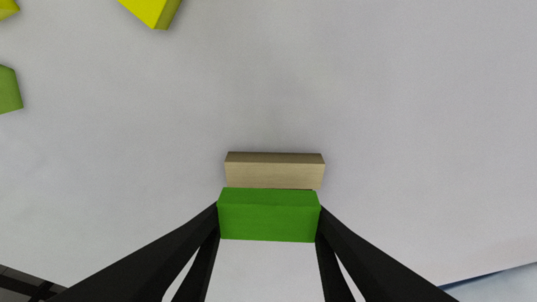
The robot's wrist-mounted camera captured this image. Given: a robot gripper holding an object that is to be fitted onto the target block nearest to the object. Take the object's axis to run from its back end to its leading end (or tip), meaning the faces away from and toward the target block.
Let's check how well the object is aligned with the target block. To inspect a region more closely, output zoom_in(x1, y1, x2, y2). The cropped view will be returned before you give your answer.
zoom_in(150, 72, 380, 302)
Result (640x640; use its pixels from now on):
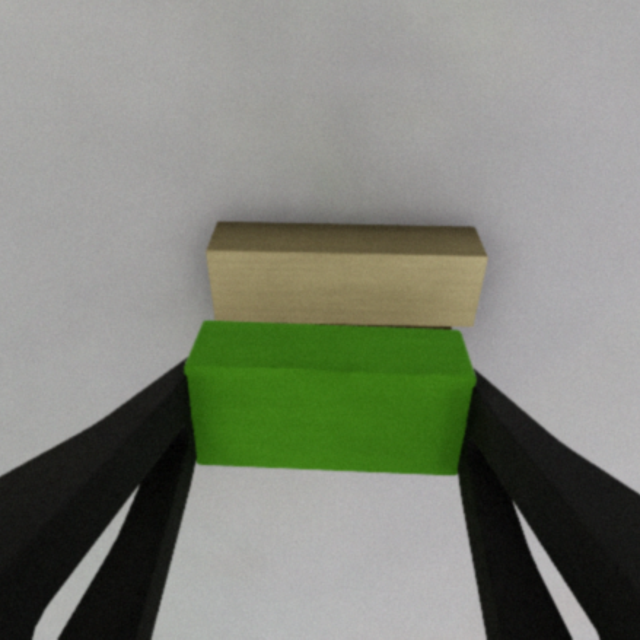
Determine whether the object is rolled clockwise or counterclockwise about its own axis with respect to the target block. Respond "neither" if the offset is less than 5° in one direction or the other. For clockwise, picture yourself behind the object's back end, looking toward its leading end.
neither
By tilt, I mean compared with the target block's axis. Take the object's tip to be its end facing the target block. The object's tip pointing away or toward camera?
away
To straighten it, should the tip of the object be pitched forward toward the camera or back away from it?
The tip should be pitched forward toward the camera.
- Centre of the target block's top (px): (345, 290)
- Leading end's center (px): (329, 373)
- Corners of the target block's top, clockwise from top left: (204, 250), (489, 256), (473, 328), (214, 322)
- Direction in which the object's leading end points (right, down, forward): [0.03, -0.43, 0.90]
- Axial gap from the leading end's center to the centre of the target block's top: 25.8 mm
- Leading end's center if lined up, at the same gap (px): (346, 364)
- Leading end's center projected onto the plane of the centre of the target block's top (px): (331, 299)
